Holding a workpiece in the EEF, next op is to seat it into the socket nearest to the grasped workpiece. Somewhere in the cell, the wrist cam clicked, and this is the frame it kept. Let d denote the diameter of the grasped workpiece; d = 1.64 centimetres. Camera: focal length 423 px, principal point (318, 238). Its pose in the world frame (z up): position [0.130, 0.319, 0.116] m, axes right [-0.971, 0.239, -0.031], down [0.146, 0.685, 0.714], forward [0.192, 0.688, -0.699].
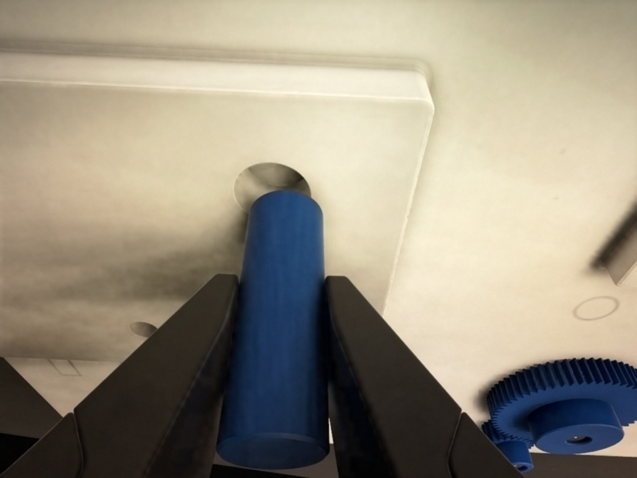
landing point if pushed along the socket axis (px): (287, 208)
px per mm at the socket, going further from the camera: 3.5
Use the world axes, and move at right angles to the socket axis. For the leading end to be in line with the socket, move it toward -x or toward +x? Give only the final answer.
+x
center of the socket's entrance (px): (272, 194)
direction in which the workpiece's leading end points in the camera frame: [-0.01, -0.74, 0.67]
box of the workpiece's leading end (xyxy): [249, 188, 323, 241]
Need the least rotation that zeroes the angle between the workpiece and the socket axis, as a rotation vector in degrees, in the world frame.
[3, 2, 0]
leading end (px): (286, 216)
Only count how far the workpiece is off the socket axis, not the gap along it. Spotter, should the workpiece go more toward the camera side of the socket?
Yes
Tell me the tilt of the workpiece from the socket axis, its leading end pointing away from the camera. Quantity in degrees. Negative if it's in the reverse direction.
-2
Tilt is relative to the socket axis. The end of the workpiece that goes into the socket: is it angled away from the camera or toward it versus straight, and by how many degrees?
Toward the camera, 2°
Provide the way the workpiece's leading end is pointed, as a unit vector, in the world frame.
[0.03, -0.05, -1.00]
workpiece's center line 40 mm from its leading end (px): (276, 393)
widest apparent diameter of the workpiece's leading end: 74 px
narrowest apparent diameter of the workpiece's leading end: 52 px
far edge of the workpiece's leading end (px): (282, 240)
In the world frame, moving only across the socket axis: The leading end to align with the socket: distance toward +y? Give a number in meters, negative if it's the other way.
-0.0046
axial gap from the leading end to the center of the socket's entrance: 0.0027 m
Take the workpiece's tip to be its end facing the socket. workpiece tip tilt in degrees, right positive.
-3
